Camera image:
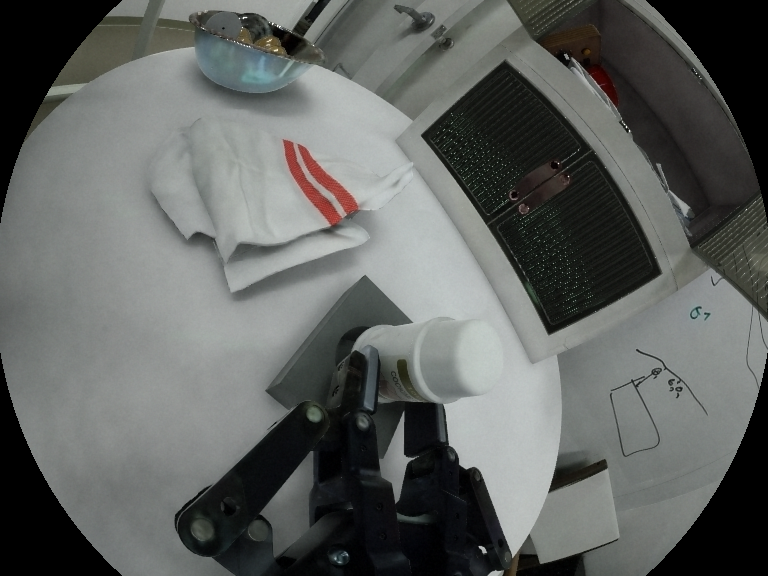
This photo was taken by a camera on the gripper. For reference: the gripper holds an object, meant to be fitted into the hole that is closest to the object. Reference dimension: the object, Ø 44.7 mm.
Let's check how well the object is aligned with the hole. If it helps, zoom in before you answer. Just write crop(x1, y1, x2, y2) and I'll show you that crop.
crop(280, 240, 500, 460)
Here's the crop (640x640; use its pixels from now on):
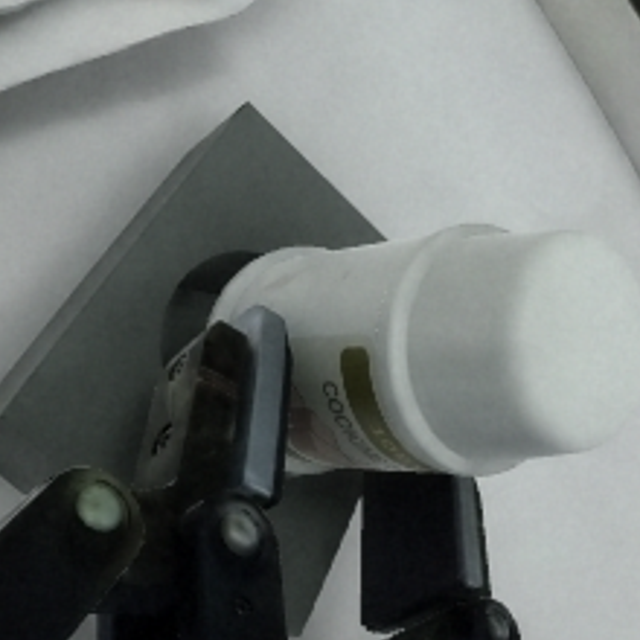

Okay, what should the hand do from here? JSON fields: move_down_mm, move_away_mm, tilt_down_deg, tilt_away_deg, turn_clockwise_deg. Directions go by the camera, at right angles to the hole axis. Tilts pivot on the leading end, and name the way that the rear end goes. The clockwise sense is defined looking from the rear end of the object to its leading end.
{"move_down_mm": -2.6, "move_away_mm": -0.9, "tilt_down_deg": -10, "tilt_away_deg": 11, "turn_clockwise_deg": 0}

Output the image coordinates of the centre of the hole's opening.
(266, 361)

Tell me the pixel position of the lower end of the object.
(304, 360)

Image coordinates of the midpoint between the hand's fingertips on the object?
(325, 393)

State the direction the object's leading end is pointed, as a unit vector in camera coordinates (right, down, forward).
[-0.53, 0.27, 0.81]

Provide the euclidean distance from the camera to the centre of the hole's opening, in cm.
16.2 cm

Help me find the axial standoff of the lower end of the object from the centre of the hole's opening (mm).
9.9

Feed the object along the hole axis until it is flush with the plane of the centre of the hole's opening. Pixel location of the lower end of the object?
(274, 372)

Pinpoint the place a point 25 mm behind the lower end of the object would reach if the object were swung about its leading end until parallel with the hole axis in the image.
(392, 323)
